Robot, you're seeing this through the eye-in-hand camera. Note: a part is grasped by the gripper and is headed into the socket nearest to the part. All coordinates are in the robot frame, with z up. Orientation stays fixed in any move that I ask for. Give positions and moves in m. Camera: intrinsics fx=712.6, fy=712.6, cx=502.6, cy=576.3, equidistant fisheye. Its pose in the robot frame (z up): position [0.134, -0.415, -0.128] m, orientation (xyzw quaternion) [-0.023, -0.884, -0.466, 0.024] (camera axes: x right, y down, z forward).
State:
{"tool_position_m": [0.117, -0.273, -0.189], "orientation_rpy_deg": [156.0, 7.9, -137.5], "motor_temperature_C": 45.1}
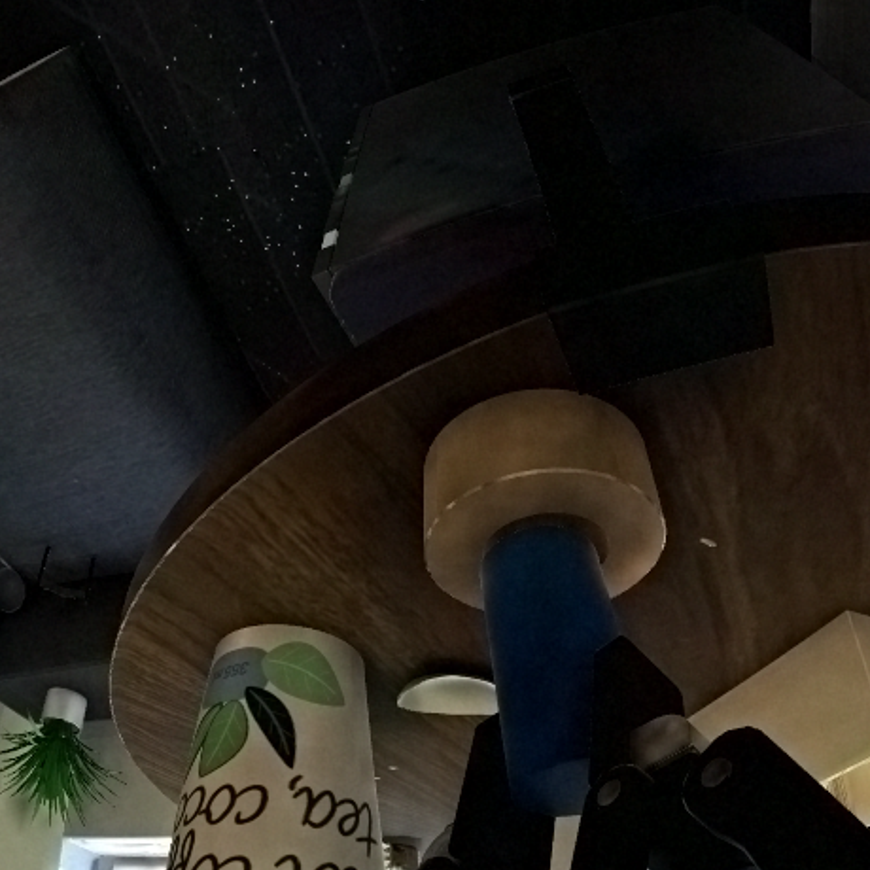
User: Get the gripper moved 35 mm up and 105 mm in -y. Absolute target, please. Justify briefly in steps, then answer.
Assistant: Now at [0.117, -0.273, -0.189]
Move by [0.000, -0.105, 0.035]
x: 0.117 + 0.000 = 0.117
y: -0.273 - 0.105 = -0.378
z: -0.189 + 0.035 = -0.154
So: [0.117, -0.378, -0.154]

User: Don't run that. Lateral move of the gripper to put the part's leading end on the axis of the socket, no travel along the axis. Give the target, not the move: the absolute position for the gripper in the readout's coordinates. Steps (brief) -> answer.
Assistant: Now at [0.117, -0.273, -0.189]
Move by [-0.002, 0.000, 0.000]
x: 0.117 - 0.002 = 0.115
y: -0.273 + 0.000 = -0.273
z: -0.189 + 0.000 = -0.189
So: [0.115, -0.273, -0.189]
